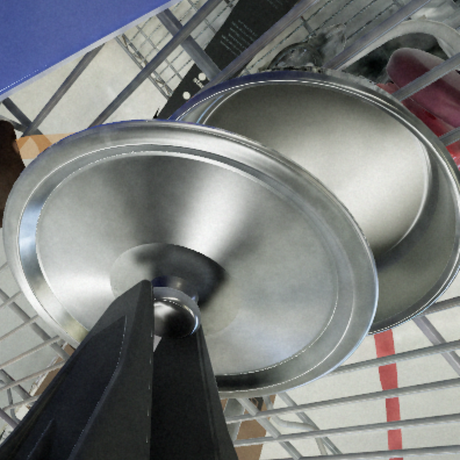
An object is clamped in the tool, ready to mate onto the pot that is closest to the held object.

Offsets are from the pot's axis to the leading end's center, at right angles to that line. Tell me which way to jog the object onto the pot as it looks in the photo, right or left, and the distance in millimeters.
Right, 21.1 millimeters
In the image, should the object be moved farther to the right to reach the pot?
Yes
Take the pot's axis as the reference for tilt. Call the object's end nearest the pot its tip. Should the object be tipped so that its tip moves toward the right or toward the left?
Its tip should move toward the right.
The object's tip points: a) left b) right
a
